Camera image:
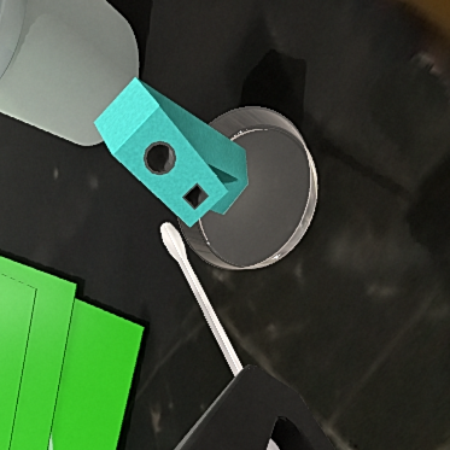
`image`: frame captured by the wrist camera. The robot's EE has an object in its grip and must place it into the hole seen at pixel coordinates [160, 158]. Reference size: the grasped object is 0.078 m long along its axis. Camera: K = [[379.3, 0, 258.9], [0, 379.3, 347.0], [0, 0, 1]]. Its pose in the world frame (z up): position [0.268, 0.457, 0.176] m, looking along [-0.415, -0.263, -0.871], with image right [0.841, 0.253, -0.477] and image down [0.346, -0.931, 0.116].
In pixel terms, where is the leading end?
(165, 225)
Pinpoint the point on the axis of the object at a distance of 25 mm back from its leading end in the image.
(194, 284)
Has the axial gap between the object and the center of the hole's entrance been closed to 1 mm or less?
No
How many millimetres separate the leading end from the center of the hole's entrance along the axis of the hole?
26 mm
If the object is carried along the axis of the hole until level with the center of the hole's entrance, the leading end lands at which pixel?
(138, 180)
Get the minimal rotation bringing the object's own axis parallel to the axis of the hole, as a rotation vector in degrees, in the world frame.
[-1, 0, 4]
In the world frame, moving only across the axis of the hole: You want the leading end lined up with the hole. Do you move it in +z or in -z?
-z
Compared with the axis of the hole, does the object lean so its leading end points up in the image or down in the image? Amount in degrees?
3° up
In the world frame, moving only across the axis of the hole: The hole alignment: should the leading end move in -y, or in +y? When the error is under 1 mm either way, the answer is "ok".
+y
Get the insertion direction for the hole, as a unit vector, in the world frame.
[-0.85, 0.41, -0.33]
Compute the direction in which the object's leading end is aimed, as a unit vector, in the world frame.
[-0.82, 0.47, -0.32]
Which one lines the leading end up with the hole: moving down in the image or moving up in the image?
Up
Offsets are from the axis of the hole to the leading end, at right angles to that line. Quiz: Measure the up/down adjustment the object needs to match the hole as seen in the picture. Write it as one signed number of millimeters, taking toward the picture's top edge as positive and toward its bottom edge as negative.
+5 mm
